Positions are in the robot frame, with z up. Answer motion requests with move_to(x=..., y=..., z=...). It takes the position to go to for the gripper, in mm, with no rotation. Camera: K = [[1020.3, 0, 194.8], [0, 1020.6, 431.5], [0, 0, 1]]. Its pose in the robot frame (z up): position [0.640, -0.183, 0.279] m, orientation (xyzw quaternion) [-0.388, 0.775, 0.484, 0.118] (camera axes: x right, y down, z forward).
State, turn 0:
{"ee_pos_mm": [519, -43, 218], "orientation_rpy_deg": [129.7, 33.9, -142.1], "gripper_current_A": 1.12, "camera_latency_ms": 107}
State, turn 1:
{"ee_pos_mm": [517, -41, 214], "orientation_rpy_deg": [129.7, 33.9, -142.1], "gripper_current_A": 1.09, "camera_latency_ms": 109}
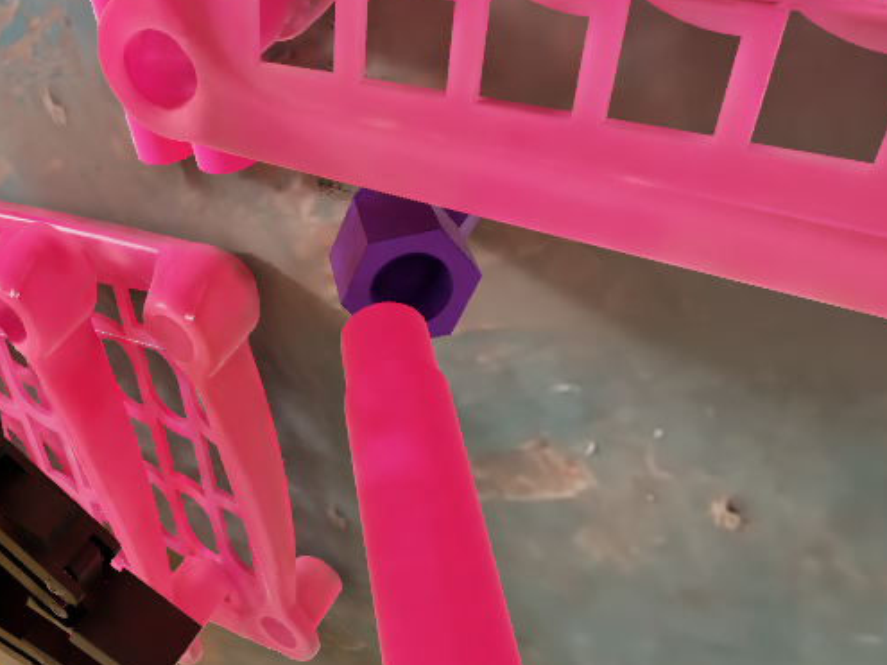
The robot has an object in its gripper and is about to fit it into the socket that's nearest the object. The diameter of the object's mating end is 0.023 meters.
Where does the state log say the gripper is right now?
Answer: [517, -41, 214]
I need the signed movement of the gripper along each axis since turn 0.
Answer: [-2, 2, -4]
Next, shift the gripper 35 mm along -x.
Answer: move_to(x=482, y=-41, z=214)
